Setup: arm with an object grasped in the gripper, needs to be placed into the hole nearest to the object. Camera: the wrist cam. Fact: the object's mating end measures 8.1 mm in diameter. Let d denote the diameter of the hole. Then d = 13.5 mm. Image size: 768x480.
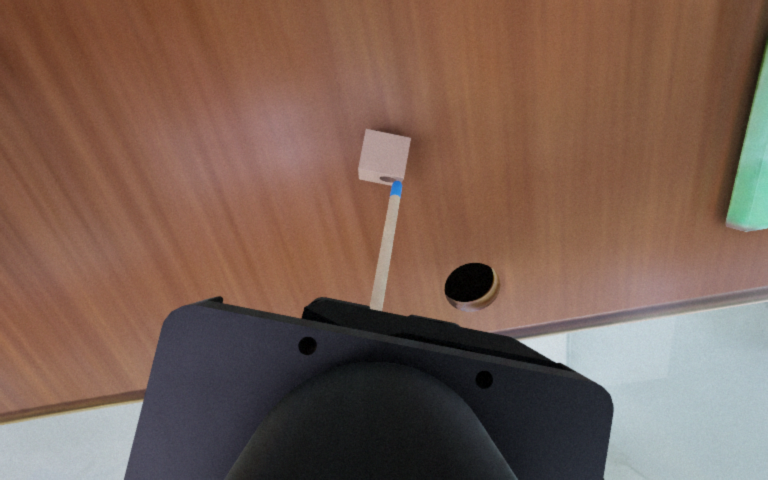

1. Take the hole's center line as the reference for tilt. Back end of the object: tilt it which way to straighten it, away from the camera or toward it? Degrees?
Away from the camera, 24°

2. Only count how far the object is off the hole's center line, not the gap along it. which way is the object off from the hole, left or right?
right

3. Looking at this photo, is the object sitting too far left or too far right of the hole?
It's sitting too far right.
